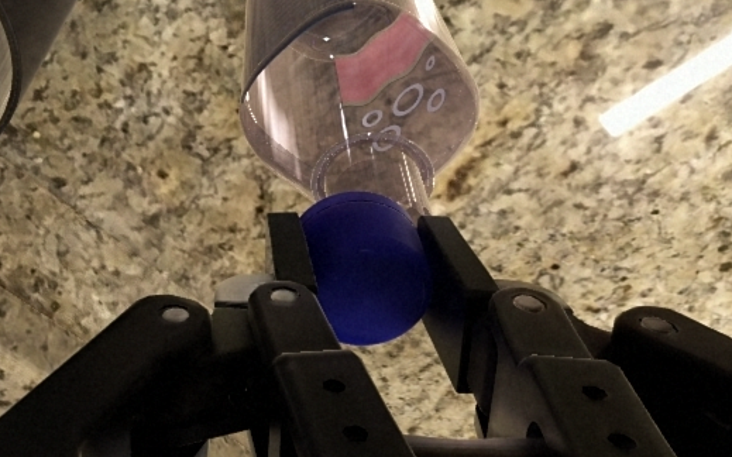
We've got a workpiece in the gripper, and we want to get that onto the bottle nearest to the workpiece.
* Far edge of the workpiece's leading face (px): [362, 293]
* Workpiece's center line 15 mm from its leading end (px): [363, 286]

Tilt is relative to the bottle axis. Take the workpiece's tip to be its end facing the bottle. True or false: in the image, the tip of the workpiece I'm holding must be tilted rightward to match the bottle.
True

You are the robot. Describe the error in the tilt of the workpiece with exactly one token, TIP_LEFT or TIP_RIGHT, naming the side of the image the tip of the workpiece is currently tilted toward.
TIP_LEFT

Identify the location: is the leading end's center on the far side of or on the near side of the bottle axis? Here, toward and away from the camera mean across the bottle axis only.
Near side
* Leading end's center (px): [352, 244]
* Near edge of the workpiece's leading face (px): [341, 191]
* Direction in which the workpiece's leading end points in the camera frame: [0.02, -0.44, 0.90]
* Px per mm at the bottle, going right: 4.2
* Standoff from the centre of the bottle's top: 5 mm

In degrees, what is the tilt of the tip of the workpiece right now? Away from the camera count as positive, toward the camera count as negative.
+5°
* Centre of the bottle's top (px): [383, 236]
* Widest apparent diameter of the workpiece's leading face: 129 px
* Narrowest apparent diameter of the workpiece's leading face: 103 px
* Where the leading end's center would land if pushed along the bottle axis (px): [350, 229]
